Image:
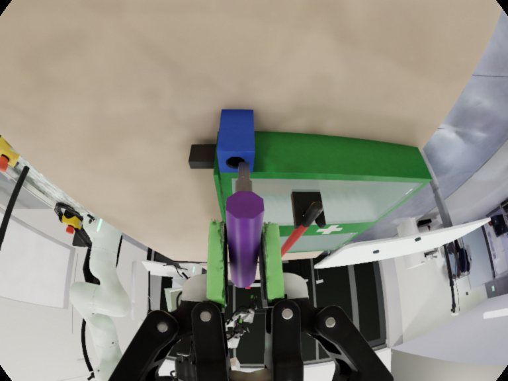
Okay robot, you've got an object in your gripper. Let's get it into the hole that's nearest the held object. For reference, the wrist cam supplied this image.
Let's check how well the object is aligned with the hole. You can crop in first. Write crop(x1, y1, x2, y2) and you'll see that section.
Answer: crop(200, 120, 300, 220)
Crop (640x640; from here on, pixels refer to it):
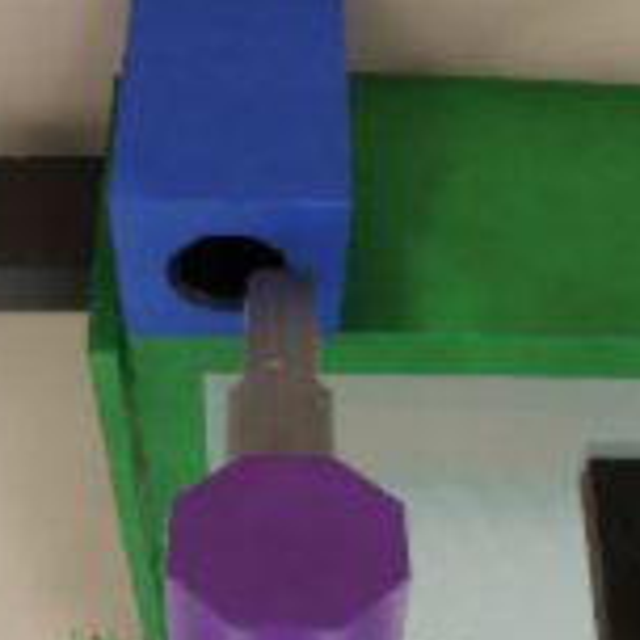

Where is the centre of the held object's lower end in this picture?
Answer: (281, 289)

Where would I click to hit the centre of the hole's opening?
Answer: (230, 274)

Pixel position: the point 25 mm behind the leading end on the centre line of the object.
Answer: (280, 426)

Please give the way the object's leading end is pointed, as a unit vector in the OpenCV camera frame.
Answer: [-0.03, -0.67, 0.74]

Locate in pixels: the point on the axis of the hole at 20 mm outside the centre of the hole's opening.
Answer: (226, 414)

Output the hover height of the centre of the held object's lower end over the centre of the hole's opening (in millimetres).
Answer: 4.2

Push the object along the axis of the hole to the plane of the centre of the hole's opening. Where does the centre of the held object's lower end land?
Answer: (281, 261)

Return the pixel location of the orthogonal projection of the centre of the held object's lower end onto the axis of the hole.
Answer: (229, 302)

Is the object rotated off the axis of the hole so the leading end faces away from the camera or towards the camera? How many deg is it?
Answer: 19° away

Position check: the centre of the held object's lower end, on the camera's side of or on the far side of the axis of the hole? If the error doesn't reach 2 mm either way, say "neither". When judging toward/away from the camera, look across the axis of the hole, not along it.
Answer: camera's side

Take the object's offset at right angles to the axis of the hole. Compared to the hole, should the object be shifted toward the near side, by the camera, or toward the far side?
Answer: Toward the far side, 2.9 mm.

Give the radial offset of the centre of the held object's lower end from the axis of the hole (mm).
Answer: 6.9
